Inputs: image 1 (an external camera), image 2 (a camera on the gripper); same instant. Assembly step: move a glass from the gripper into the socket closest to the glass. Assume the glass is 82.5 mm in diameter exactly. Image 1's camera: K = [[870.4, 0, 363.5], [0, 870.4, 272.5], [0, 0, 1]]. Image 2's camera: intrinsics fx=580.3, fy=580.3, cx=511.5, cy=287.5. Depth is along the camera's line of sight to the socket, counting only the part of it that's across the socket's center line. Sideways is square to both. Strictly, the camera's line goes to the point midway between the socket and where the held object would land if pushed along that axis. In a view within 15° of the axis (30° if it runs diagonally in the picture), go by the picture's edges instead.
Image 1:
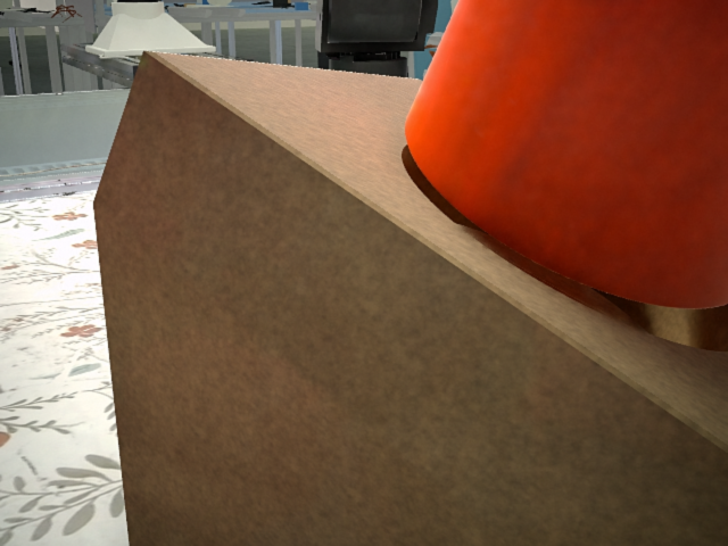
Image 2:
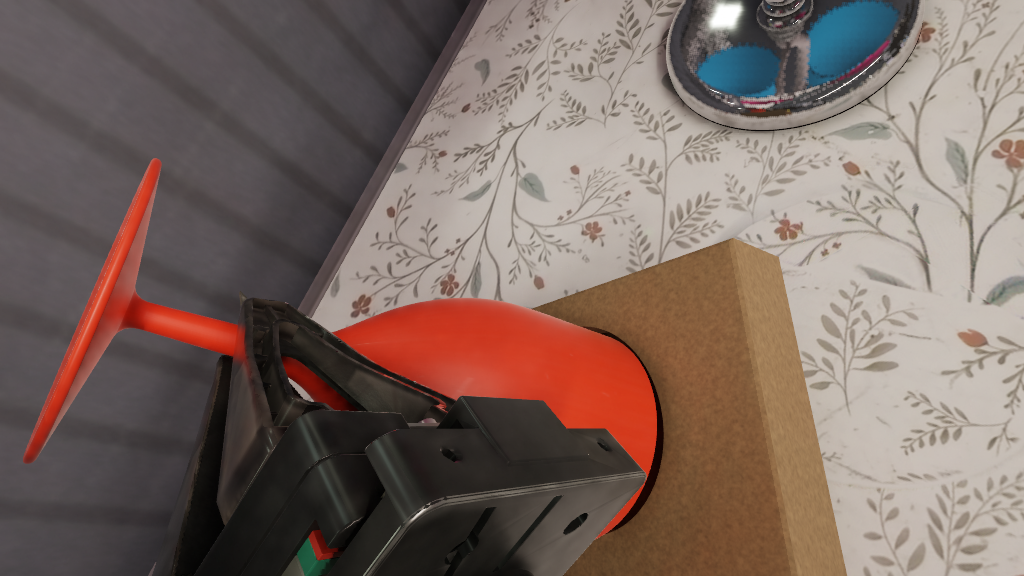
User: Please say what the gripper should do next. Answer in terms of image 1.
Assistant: Swing the glass's tail end 11 deg further from the camera, pivoting on its leading end. Move the glass 4 mm to the right and 4 mm nearer to the camera. Then push it straight in.
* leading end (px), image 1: (578, 188)
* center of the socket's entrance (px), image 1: (575, 233)
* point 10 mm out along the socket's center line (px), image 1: (598, 193)
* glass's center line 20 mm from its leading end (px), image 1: (621, 109)
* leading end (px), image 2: (573, 433)
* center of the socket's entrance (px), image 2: (577, 427)
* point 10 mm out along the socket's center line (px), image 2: (560, 427)
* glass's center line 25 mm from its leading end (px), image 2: (527, 420)
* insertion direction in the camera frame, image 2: [0.75, 0.16, 0.65]
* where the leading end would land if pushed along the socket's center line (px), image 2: (587, 433)
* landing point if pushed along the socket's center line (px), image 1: (560, 219)
